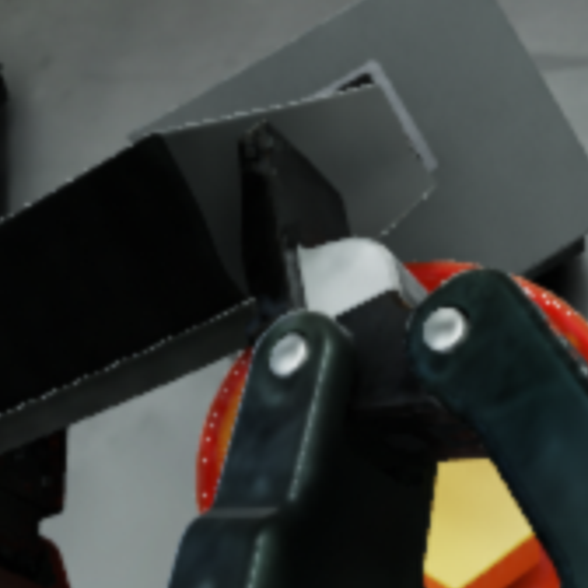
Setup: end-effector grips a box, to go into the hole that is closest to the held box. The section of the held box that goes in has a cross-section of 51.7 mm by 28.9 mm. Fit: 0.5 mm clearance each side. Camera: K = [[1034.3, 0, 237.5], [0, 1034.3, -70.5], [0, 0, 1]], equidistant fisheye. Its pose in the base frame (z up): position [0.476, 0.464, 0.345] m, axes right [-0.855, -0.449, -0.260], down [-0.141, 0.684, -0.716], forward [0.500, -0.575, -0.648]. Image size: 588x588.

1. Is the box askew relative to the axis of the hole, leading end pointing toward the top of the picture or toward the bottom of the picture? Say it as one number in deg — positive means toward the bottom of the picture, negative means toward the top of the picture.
-3.1
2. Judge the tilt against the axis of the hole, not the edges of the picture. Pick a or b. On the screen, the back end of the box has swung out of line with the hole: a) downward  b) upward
a
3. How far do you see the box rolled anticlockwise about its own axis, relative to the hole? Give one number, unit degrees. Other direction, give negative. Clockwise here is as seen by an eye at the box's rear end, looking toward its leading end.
-0.3
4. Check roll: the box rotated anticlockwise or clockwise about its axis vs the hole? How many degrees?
Clockwise, 0.3 degrees
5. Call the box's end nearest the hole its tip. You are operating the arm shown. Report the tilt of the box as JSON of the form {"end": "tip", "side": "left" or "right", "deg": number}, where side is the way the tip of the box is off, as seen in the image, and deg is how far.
{"end": "tip", "side": "right", "deg": 14.3}
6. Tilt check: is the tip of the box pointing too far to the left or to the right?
right
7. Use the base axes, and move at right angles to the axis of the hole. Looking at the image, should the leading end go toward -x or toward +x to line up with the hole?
+x
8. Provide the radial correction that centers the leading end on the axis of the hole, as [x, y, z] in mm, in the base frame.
[2.8, -0.5, 1.7]
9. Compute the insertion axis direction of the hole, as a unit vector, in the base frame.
[0.38, -0.51, -0.77]
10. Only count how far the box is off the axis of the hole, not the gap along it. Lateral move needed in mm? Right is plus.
-3 mm
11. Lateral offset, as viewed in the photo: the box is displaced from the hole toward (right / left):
Right
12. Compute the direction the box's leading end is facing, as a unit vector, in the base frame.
[0.16, -0.63, -0.76]
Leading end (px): x=319, y=183
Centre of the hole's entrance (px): x=311, y=168
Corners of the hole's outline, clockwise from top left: x=197, y=169, x=369, y=69, x=426, y=166, x=253, y=265
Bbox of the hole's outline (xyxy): [197, 69, 426, 265]
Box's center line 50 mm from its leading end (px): x=250, y=219
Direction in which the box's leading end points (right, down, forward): [0.35, 0.09, 0.93]
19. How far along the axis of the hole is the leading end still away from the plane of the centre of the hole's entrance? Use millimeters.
Can't tell exactly when looking along the axis: roughly 14 to 42 mm. A side view would settle it.
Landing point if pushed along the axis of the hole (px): x=321, y=176
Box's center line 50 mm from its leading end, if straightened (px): x=312, y=206
